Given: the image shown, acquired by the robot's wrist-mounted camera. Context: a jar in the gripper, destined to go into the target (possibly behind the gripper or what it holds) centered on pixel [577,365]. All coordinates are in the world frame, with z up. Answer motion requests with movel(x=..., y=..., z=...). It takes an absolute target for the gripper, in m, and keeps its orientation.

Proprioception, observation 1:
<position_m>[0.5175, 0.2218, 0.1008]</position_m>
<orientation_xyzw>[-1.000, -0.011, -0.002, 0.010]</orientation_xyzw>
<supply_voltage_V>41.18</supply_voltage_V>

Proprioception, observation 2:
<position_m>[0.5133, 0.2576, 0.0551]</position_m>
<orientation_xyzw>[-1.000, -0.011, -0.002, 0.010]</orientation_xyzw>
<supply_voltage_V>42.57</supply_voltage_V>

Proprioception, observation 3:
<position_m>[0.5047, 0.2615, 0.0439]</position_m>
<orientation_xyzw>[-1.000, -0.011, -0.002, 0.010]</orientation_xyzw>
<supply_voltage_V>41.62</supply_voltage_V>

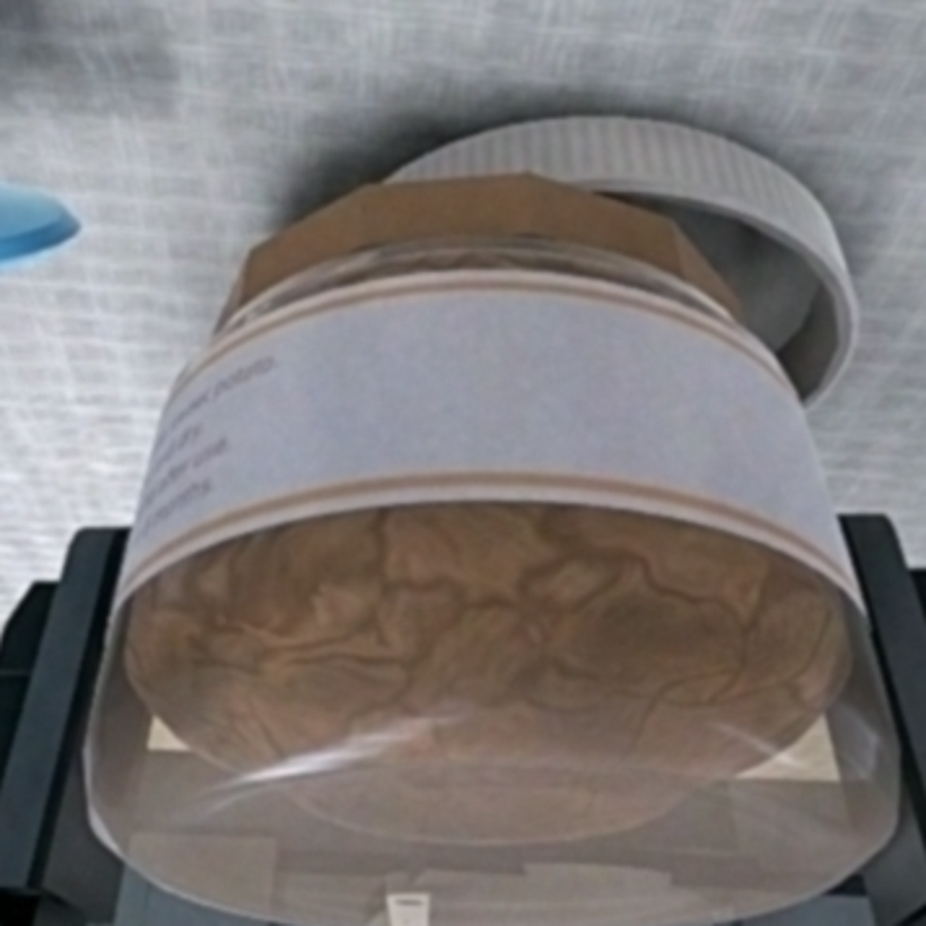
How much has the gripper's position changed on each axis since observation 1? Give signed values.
[-0.0128, 0.0397, -0.0569]

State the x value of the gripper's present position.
0.5047 m

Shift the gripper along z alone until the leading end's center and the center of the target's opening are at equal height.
movel(x=0.5047, y=0.2615, z=0.0394)
